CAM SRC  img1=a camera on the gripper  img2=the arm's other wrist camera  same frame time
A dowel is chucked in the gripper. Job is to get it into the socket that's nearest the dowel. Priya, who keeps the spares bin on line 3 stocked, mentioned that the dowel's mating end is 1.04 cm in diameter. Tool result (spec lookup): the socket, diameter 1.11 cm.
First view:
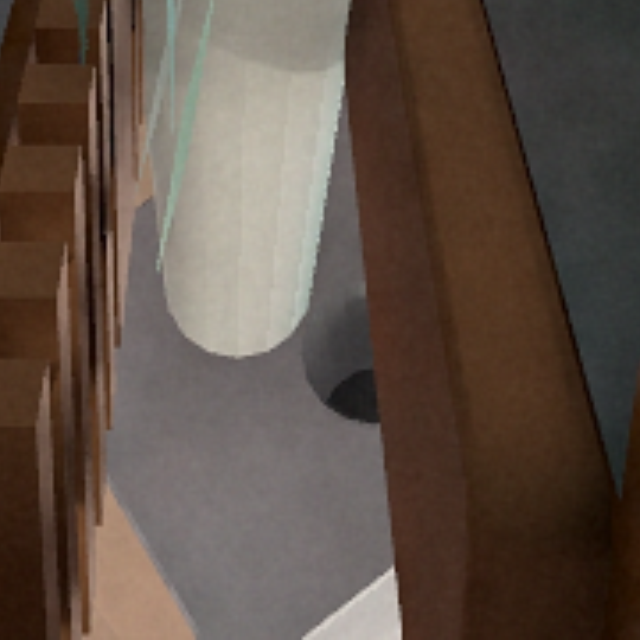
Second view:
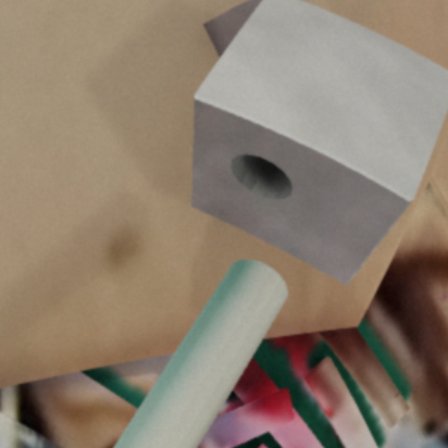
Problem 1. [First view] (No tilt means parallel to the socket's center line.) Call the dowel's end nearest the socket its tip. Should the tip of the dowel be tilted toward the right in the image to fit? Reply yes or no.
yes
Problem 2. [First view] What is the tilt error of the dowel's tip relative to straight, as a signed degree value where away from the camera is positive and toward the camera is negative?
+6°
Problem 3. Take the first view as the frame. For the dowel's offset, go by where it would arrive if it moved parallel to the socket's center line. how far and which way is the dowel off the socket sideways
9.0 mm left
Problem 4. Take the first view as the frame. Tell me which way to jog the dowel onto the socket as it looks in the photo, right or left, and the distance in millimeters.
Right, 9.0 millimeters
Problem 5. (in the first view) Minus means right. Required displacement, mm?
-9.0 mm
